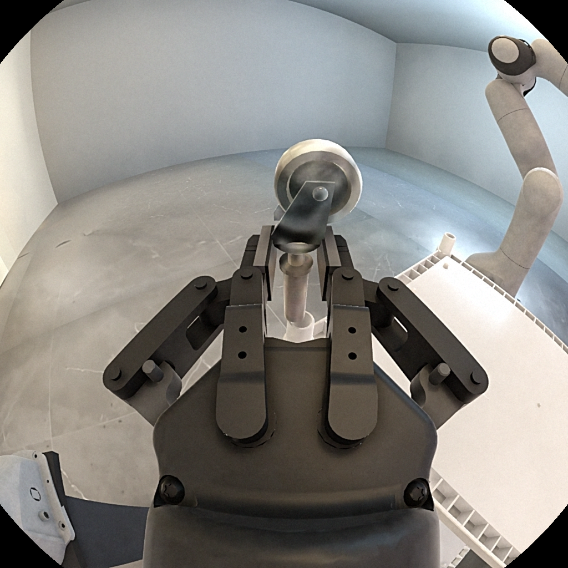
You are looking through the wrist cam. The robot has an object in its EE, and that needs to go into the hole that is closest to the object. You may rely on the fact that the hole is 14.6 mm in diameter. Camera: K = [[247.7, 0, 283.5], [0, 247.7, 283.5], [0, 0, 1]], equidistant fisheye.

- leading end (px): (294, 315)
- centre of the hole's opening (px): (301, 319)
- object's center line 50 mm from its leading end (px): (297, 265)
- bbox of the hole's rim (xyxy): [290, 311, 311, 327]
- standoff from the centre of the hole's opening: 4 mm
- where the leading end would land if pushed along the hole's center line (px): (294, 319)
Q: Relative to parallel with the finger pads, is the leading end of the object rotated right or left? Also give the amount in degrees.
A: left, 2 degrees
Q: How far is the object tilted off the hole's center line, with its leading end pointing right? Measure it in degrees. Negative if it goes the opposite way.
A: 1
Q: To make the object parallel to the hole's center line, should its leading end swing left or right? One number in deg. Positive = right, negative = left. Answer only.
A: -1
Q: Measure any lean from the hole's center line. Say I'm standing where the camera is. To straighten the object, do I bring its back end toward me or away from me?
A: Away
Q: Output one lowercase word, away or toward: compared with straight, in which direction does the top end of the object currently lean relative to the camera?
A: toward
